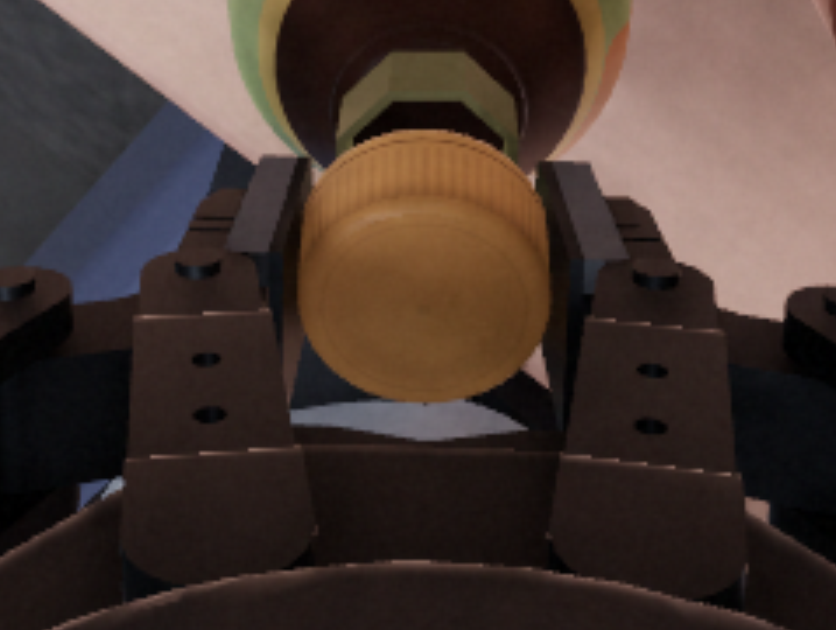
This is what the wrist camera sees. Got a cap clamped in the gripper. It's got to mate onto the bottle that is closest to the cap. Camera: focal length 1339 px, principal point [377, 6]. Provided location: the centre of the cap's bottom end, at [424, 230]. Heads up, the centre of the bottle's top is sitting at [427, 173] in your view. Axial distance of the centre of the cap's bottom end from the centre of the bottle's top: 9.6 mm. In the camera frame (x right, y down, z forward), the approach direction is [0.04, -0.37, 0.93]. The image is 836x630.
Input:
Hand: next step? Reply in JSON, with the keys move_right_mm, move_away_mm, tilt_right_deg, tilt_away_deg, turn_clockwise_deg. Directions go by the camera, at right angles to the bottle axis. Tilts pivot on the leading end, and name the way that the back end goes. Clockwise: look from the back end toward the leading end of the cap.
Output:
{"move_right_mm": 0.4, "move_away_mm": -3.1, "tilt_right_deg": 0, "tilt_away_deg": -3, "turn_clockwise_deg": 0}
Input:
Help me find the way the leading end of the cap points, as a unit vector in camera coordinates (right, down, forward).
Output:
[0.04, -0.43, 0.90]
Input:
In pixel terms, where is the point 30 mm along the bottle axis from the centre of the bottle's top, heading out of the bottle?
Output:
[425, 301]
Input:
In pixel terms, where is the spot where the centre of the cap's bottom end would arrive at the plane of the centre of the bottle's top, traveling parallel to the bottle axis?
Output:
[424, 193]
